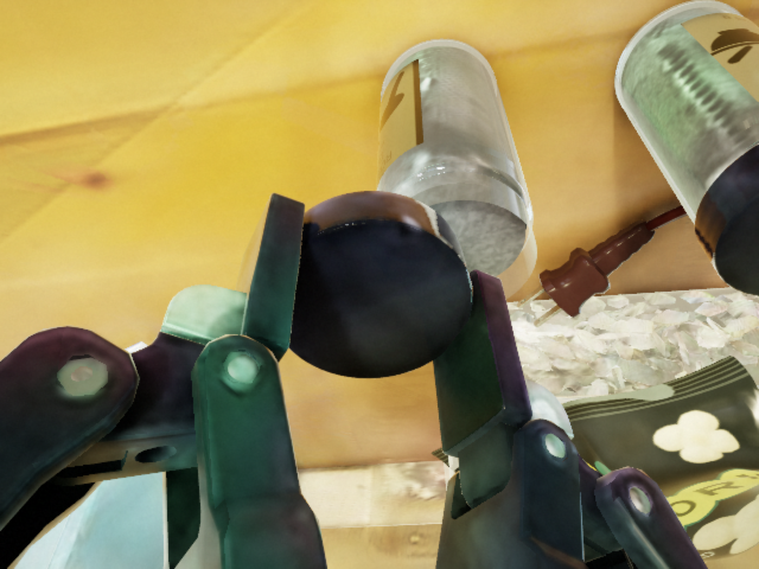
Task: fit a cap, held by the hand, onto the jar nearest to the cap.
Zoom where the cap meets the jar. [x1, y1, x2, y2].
[120, 0, 580, 460]
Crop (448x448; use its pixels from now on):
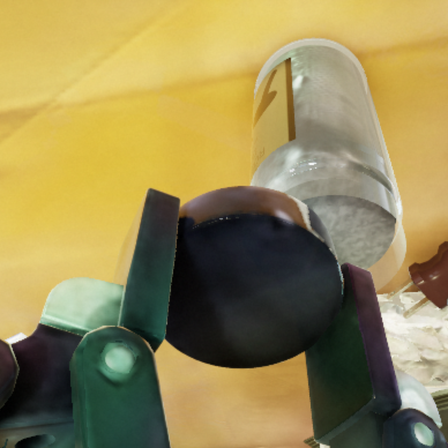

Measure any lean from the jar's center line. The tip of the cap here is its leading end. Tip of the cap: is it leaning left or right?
Left.

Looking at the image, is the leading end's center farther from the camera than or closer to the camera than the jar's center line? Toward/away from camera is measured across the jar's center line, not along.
closer

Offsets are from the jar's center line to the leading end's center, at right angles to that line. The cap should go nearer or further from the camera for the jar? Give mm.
Further, 5 mm.
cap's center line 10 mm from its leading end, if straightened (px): [241, 298]
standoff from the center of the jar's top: 16 mm
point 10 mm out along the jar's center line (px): [328, 260]
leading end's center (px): [243, 267]
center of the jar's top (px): [325, 234]
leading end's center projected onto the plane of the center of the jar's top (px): [245, 224]
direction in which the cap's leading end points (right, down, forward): [-0.05, -0.60, 0.80]

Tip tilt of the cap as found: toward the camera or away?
As found, the tip is tilted 9° away from the camera.

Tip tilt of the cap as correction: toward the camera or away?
As correction, the tip should be tilted 9° toward the camera.
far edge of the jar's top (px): [323, 282]
